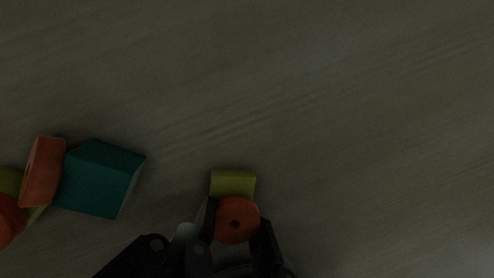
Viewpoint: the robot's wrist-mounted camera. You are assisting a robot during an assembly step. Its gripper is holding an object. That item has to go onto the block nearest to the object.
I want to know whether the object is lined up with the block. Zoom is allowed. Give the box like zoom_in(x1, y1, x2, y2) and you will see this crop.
zoom_in(180, 170, 280, 270)
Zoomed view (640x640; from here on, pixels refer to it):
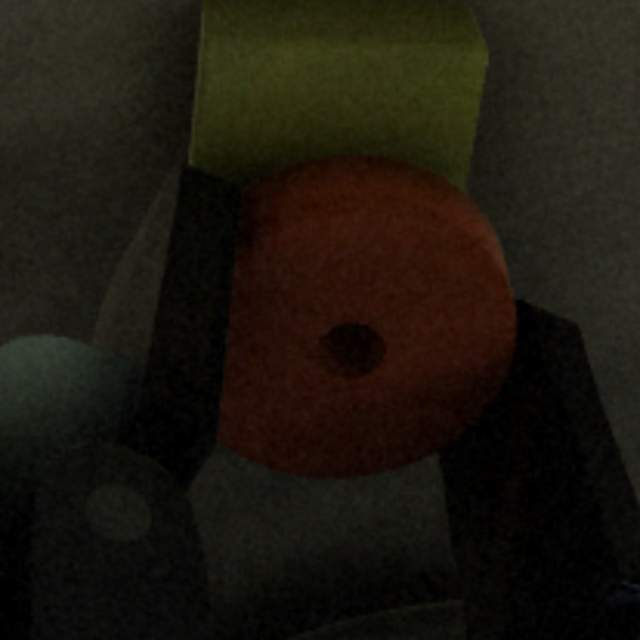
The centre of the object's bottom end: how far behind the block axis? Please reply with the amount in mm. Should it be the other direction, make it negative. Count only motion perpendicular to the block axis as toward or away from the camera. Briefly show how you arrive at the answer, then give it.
Leading end at (345, 285), block at (336, 163)
Gap along the axis ≈ 1.4 mm
Pushed straight on, it lands at (344, 276)
Its miss has a component of 112.7 px away from the viewer
Scale that way ≈ 7.23 px/mm
Offset = 112.7 / 7.23 = 15.6 mm
Final answer: +15.6
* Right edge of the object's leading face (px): (503, 259)
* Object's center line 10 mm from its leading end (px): (349, 351)
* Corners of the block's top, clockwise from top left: (202, 38), (493, 48), (454, 274), (181, 277)
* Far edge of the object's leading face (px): (365, 407)
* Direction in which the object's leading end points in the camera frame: [-0.10, -0.33, 0.94]
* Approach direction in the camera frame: [-0.18, -0.32, 0.93]
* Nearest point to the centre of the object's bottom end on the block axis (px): (337, 171)
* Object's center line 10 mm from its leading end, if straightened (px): (356, 350)
